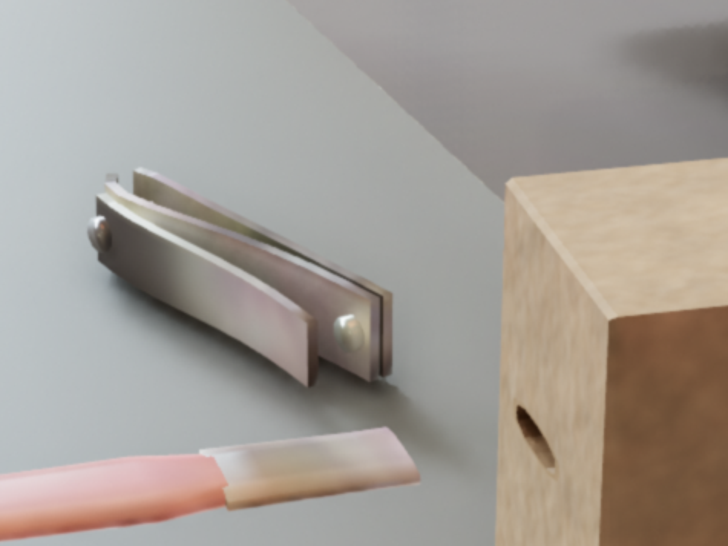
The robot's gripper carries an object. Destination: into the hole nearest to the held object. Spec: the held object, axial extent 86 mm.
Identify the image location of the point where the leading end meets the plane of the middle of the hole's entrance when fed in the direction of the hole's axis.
[549, 438]
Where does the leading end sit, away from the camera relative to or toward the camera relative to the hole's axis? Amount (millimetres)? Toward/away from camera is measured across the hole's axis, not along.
toward, 4 mm
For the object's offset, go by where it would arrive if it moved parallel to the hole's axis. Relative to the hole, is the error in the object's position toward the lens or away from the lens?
Toward the lens
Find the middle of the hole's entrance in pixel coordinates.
[535, 439]
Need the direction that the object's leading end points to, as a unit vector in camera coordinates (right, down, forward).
[0.93, -0.13, 0.34]
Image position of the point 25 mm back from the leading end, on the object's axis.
[71, 497]
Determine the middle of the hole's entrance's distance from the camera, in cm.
28.1 cm
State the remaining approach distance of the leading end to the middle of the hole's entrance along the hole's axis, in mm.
11 mm
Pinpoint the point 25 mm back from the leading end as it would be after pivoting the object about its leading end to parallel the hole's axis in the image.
[70, 494]
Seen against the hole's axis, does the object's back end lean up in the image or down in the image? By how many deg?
0°
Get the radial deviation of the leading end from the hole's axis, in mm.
4 mm
